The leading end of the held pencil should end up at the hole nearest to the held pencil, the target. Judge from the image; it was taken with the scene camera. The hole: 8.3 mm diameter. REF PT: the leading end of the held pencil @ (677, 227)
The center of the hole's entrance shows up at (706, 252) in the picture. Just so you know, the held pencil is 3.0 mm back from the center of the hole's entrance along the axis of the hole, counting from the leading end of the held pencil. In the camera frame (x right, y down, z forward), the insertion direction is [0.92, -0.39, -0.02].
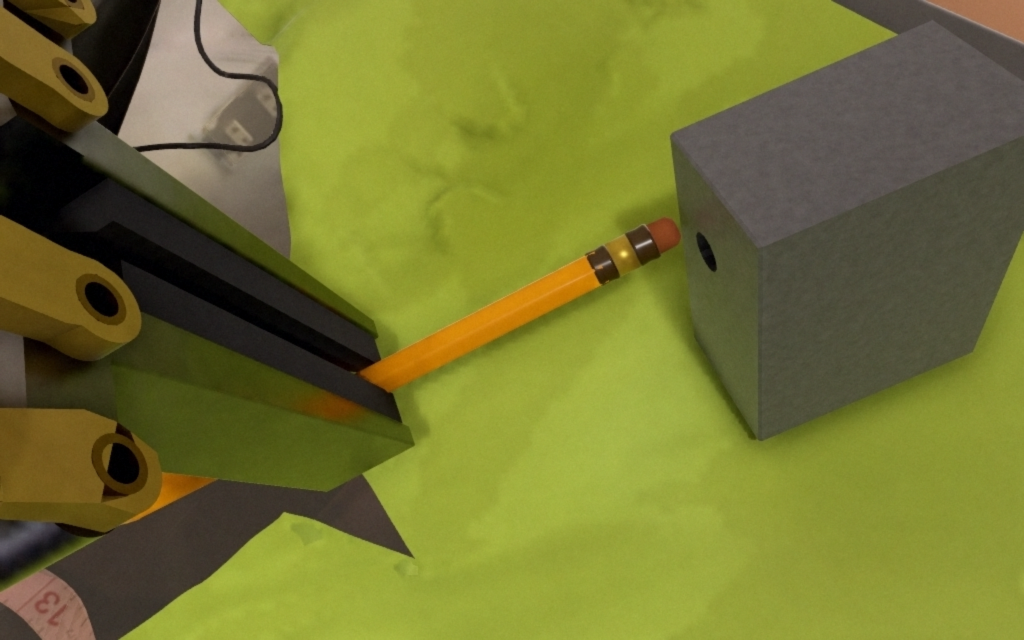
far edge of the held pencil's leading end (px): (675, 228)
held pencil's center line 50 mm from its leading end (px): (449, 343)
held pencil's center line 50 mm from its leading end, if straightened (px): (438, 330)
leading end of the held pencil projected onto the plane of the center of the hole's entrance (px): (691, 221)
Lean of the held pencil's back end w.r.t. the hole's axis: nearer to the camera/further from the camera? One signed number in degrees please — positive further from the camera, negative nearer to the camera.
6
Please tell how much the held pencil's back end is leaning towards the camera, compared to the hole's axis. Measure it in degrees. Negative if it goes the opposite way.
-6
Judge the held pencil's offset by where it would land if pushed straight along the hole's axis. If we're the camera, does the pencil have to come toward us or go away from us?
toward us
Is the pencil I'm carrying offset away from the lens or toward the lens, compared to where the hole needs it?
It's offset away from the lens.
